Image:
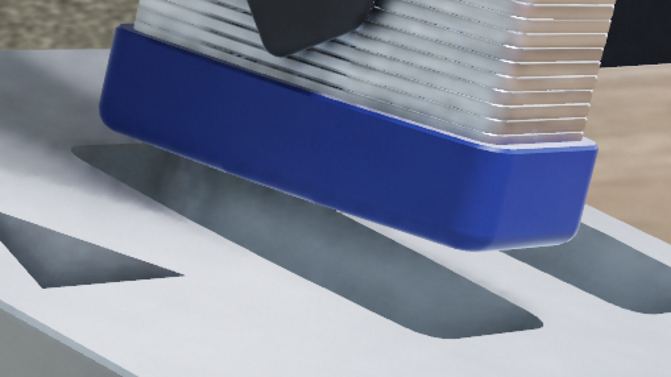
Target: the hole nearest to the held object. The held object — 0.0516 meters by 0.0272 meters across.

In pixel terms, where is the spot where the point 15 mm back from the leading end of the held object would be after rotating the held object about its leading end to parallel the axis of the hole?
[373, 58]

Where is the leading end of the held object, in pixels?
[330, 185]

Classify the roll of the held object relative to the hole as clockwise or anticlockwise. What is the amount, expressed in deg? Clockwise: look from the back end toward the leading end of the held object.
anticlockwise, 1°

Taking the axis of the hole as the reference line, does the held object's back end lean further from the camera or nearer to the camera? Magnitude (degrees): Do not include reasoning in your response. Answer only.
further, 4°

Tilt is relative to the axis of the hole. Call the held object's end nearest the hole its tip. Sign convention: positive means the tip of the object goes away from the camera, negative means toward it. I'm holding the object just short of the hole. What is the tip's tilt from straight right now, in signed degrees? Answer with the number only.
-4

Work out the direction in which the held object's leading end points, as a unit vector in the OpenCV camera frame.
[-0.20, 0.96, 0.21]

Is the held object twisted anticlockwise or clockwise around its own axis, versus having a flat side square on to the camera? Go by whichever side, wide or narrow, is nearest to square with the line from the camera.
clockwise

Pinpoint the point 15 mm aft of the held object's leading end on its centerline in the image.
[361, 53]

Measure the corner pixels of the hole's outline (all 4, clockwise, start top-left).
[49, 146], [196, 140], [563, 325], [426, 342]

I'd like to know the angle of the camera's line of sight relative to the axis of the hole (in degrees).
75°

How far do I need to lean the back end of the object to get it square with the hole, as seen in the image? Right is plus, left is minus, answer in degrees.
6°

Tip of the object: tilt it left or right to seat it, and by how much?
Left by 6°

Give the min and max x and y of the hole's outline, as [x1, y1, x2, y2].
[49, 140, 563, 342]

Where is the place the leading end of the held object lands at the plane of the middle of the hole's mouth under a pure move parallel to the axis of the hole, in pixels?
[313, 235]

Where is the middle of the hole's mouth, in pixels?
[304, 235]
